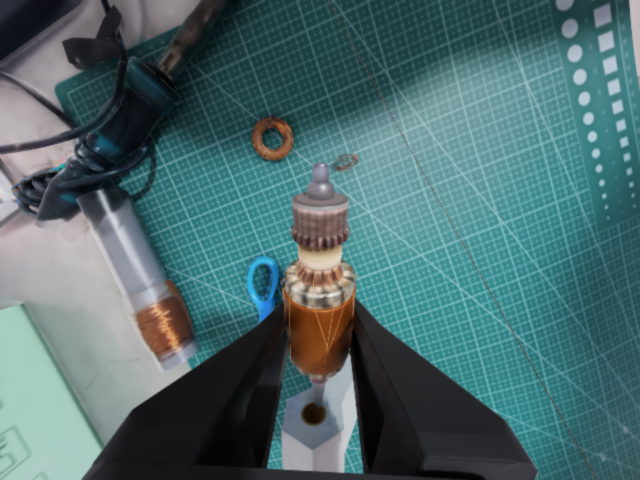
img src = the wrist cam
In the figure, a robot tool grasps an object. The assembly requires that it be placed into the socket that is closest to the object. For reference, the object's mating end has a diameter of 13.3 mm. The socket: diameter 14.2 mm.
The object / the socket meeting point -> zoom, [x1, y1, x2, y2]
[260, 290, 400, 430]
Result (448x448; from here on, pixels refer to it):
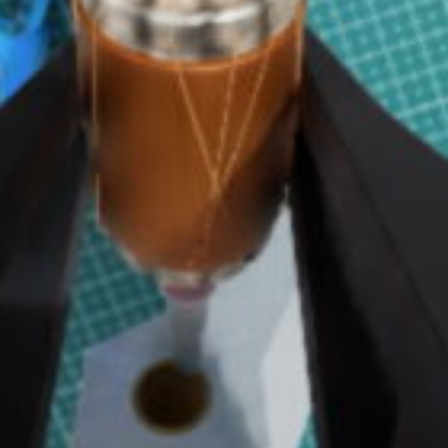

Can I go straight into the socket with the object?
No. Tilt the object's back end 20.6 degrees to the far side, pivoting on its leading end. Move the object 3.4 mm left and 2.0 mm to the near side. Then guide it straight in.

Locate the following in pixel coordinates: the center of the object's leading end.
(187, 359)

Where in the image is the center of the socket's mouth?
(171, 394)

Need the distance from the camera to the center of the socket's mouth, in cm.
18.1 cm

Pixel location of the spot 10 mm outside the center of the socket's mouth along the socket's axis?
(171, 351)

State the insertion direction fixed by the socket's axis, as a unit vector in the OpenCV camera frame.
[0.00, 0.99, 0.13]

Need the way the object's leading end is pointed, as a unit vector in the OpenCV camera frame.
[-0.01, 0.88, 0.47]

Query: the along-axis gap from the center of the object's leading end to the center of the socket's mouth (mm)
5.9 mm

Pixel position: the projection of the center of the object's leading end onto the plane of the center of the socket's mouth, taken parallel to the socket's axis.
(187, 384)

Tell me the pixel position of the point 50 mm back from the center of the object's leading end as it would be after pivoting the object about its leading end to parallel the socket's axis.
(186, 137)

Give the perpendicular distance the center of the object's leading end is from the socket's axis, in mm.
3.9 mm
